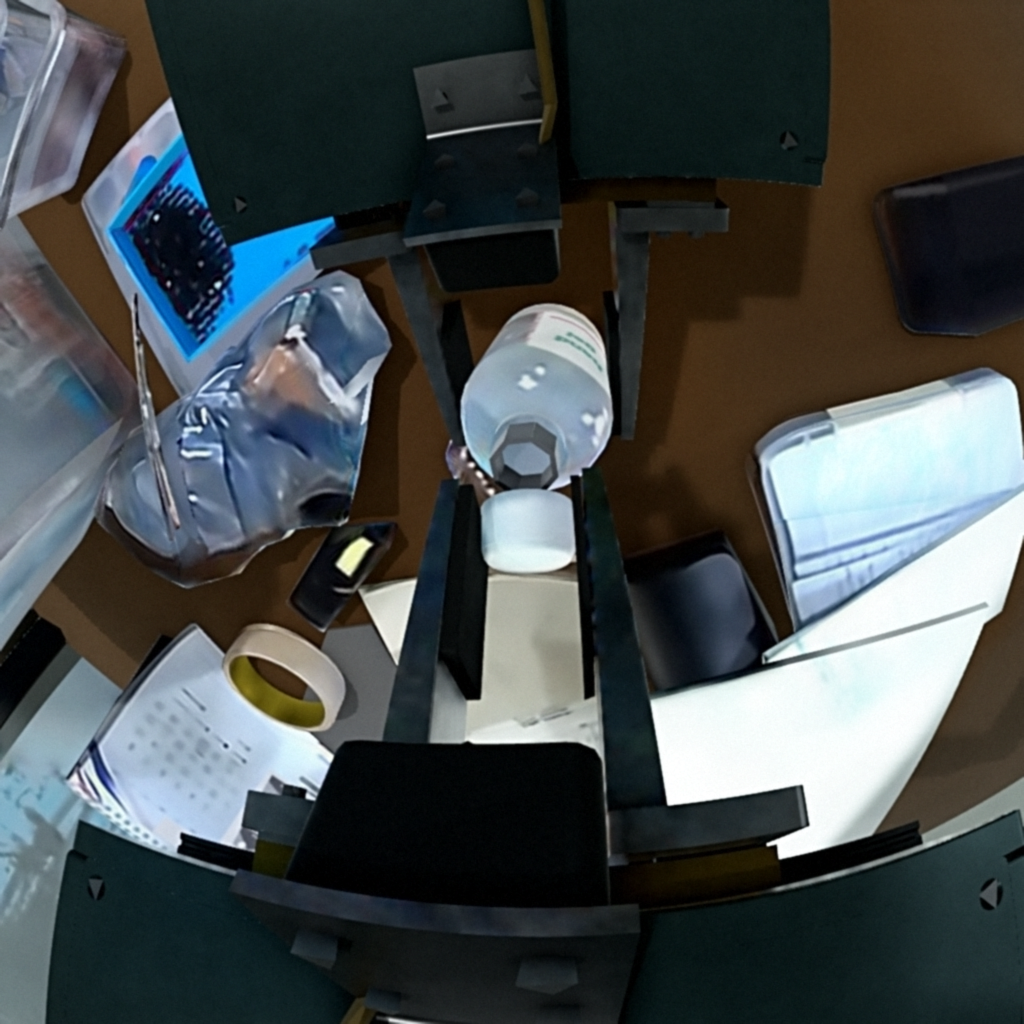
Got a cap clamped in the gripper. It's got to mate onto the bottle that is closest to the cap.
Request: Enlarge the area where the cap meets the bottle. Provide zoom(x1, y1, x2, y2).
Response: zoom(440, 400, 620, 580)
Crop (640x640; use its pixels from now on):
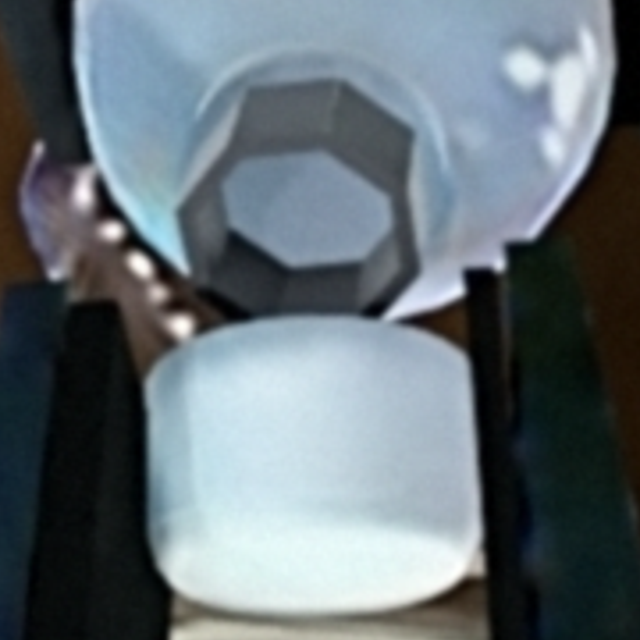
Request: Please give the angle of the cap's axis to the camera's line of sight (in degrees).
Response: 66 degrees
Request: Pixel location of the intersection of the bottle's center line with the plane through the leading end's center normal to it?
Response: (287, 293)
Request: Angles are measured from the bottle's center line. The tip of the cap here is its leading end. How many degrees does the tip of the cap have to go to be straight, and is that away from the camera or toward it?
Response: 33°, away from the camera
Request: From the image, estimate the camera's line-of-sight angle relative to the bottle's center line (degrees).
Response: 29 degrees
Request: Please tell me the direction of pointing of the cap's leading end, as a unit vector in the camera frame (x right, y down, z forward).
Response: [-0.01, -0.92, 0.40]
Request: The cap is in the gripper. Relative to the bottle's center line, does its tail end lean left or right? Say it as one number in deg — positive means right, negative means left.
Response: +12
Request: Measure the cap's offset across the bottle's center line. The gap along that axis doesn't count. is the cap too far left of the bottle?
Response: no
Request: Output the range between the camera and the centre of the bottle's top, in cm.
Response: 12.7 cm
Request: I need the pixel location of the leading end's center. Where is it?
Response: (311, 388)
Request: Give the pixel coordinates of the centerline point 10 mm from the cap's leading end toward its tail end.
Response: (315, 530)
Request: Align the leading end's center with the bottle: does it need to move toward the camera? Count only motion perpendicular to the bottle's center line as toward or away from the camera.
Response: yes
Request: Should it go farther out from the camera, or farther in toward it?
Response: Farther in toward the camera, 7 mm.
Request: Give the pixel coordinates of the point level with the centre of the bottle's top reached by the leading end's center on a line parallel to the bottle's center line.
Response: (320, 335)
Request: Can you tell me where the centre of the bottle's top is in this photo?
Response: (298, 244)
